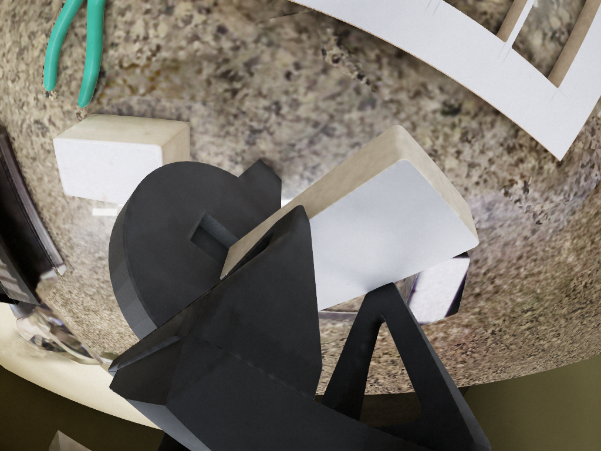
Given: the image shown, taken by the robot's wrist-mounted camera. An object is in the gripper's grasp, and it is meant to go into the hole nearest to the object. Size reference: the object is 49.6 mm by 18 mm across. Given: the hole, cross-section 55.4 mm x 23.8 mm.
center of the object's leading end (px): [263, 285]
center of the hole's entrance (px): [238, 257]
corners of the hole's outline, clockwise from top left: [205, 211], [278, 271], [272, 302], [189, 240]
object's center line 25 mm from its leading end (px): [294, 269]
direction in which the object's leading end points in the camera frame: [-0.65, 0.42, 0.63]
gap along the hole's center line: 0.0058 m
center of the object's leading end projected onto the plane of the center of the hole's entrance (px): [256, 289]
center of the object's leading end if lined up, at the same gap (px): [245, 253]
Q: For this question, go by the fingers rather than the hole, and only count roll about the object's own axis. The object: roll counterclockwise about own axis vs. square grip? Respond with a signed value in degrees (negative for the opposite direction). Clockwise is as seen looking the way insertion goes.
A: 11
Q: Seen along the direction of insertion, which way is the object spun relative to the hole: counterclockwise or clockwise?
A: It's spun counterclockwise.
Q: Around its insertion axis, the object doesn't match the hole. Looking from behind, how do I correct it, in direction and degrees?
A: Clockwise by 7°
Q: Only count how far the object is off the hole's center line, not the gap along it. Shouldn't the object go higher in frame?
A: Yes
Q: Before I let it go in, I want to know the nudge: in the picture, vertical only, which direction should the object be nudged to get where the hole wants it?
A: Up
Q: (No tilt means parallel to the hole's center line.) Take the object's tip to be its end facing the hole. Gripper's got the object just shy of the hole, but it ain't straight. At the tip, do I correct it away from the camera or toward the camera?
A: Toward
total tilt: 11°
